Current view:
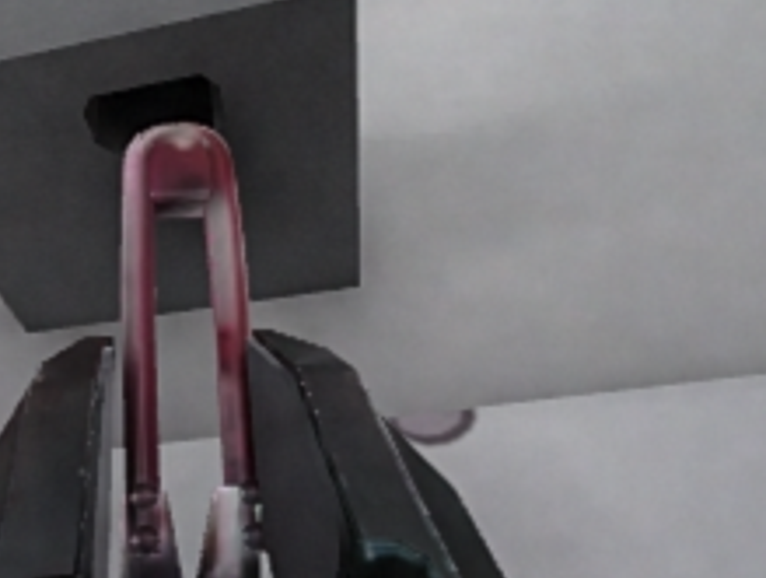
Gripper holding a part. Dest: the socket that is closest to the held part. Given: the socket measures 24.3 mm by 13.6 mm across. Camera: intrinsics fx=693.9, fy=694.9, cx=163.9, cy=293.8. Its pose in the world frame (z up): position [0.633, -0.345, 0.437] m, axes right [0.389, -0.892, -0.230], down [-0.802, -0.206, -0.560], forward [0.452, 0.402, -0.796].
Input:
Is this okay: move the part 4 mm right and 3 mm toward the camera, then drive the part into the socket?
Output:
Not yet. That move goes the wrong way. Tilt the part's back end 11.3° toward the camera, pivoting on its leading end. Twist it 13.5° counterclockwise, as seen from its back end. Move the part 4 mm left and 3 mm toward the camera. Then guide it straight in.
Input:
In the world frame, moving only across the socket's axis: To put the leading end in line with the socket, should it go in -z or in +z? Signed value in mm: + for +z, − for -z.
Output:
3
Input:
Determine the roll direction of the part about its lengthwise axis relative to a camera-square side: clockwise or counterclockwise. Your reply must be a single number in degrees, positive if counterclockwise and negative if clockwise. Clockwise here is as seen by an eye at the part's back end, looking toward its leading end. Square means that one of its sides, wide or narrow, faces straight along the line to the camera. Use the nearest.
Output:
-2.8
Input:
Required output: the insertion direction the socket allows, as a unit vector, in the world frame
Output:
[0.91, 0.41, 0.00]
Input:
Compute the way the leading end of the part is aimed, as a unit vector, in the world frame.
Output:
[0.91, 0.37, 0.19]
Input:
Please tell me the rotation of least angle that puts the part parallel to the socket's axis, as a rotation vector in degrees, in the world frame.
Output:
[-5, 10, 2]
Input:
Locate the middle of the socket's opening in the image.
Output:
(154, 115)
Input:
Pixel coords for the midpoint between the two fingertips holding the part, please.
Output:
(183, 344)
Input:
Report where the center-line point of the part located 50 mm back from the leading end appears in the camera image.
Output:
(188, 405)
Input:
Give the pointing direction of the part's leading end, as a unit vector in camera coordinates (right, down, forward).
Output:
[-0.02, -0.91, 0.41]
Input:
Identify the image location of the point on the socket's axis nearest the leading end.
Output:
(154, 120)
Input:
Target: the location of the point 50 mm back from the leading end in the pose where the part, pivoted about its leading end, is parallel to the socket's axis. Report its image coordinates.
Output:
(185, 379)
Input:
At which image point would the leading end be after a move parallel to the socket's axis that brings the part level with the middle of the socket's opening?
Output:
(177, 126)
